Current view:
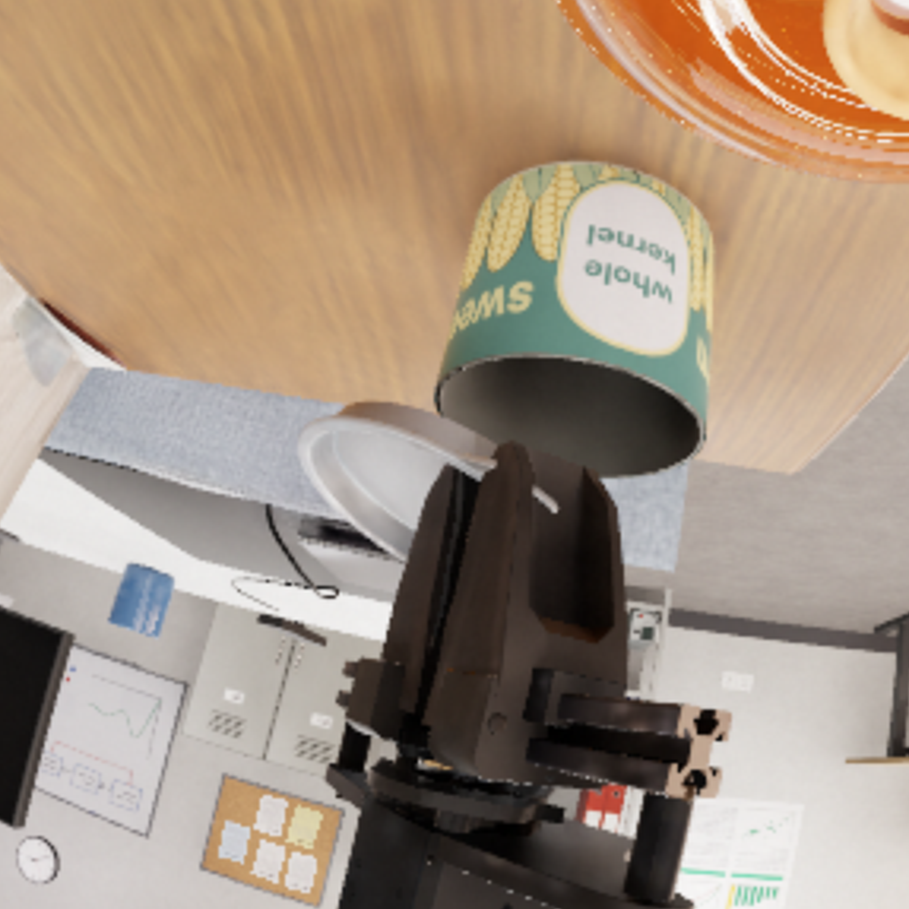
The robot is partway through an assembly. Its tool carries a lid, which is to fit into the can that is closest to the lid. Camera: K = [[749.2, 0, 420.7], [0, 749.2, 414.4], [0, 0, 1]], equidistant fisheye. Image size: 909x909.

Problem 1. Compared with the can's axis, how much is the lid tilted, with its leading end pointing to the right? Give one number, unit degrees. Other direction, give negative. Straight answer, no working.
15
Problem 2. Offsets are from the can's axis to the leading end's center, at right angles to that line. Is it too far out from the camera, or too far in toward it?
Too far in toward the camera, 7.8 mm.
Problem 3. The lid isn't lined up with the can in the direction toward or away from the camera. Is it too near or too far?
Too near
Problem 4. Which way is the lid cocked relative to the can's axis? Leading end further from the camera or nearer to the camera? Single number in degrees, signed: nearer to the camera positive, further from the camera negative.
-8
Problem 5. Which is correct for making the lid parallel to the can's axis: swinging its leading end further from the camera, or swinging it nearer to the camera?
Nearer
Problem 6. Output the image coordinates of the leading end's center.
(450, 492)
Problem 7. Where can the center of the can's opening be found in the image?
(568, 424)
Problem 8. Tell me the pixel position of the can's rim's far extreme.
(552, 470)
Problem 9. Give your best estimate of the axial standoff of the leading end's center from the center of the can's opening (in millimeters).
24.3 mm
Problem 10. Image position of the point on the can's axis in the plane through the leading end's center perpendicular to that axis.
(552, 522)
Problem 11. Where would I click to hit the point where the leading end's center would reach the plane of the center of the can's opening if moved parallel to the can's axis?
(472, 391)
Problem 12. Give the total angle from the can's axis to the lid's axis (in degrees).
17 degrees
